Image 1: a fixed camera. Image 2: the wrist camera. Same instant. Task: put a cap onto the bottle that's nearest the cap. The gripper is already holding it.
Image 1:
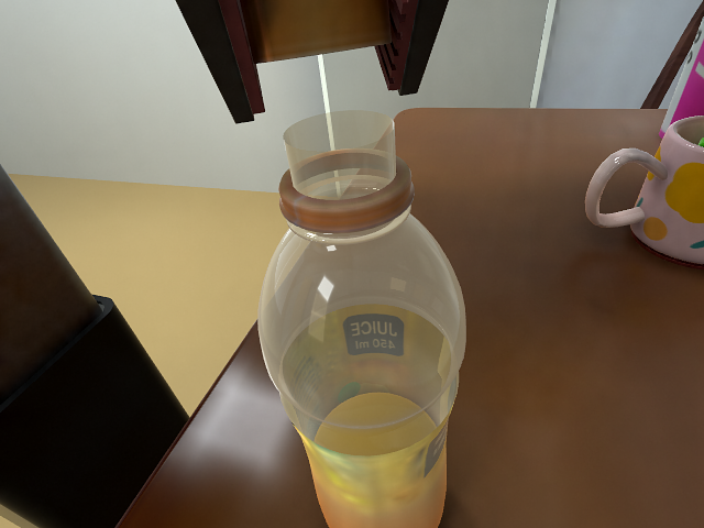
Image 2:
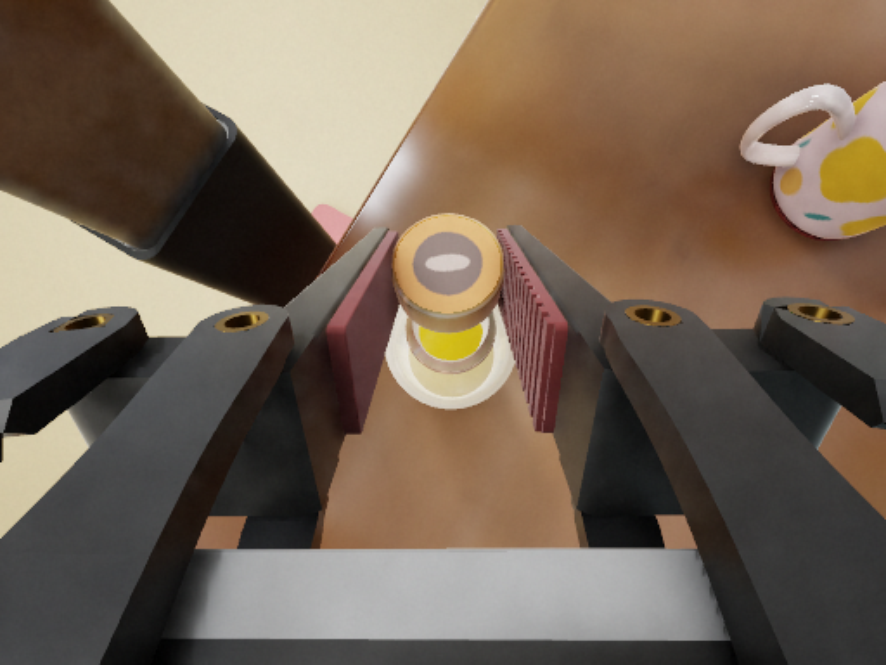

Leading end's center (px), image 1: [321, 53]
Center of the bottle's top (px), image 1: [344, 173]
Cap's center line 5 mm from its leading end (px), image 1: [317, 28]
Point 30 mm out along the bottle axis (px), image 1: [328, 37]
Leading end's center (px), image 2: [448, 282]
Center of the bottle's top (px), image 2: [450, 326]
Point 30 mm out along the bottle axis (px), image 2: [450, 312]
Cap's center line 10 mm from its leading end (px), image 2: [447, 268]
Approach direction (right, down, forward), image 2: [0.02, 0.12, 0.99]
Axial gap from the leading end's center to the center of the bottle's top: 25.6 mm
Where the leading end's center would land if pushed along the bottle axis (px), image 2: [448, 300]
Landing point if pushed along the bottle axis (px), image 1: [334, 158]
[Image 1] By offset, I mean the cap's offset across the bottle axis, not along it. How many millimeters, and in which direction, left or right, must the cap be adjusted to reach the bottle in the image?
1.9 mm, right
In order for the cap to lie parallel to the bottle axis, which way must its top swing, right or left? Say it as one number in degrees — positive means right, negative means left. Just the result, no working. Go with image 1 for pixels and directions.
1
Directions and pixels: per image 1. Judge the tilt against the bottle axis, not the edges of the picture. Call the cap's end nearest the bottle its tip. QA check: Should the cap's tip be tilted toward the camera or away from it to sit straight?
The tip should be tilted 9° away from the camera.
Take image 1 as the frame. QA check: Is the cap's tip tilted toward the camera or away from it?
The tip is tilted 9° toward the camera.
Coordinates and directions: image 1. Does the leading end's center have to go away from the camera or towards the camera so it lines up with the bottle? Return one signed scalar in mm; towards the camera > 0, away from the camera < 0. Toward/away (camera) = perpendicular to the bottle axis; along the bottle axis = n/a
9.9
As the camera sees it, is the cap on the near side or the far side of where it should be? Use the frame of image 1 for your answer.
the far side
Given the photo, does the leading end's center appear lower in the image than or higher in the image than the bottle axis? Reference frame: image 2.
Higher
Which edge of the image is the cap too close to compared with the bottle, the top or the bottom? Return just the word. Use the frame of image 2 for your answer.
top
